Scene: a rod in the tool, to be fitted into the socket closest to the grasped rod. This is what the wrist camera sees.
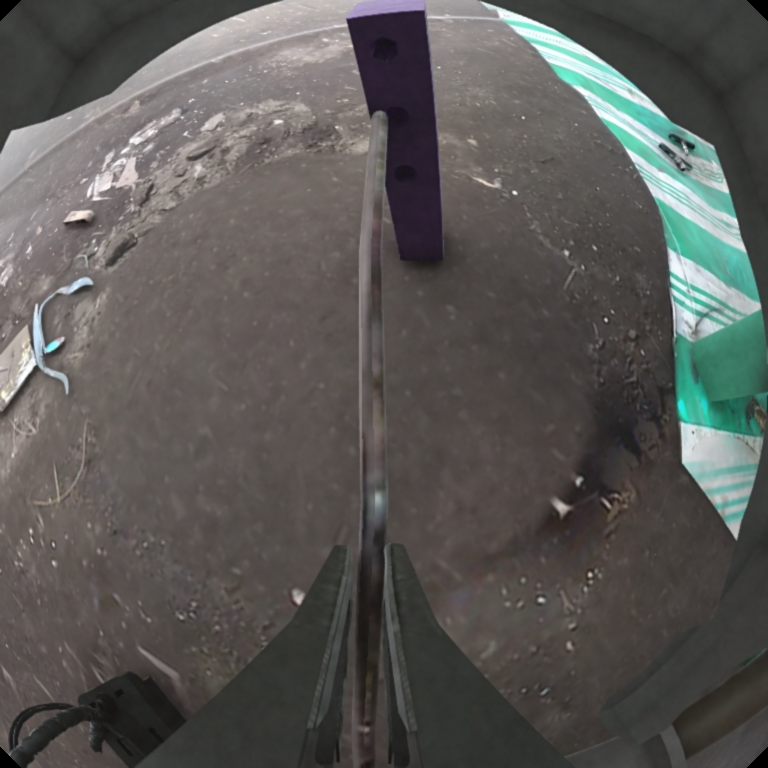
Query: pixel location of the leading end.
(379, 115)
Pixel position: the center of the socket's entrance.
(396, 117)
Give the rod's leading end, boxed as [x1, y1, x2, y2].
[372, 109, 387, 120]
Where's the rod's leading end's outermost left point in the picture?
(372, 114)
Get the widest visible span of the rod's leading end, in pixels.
15 px
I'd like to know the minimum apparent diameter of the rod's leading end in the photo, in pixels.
11 px
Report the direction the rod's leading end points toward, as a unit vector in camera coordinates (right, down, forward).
[0.02, -0.98, 0.22]
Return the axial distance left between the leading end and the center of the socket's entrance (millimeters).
2 mm
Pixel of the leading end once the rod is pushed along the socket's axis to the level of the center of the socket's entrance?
(380, 112)
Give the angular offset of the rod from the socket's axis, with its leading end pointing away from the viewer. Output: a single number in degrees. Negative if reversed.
-5.2
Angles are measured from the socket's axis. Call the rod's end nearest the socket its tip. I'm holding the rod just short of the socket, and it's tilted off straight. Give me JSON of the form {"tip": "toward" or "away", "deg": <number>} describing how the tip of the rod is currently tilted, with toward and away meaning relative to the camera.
{"tip": "toward", "deg": 5.2}
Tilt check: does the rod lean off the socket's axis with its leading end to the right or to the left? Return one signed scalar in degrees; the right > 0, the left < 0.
-4.3
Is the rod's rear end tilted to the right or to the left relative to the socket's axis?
Right
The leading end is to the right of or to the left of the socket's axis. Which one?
Left
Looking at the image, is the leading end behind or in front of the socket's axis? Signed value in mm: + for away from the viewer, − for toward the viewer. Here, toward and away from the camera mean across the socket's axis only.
-1
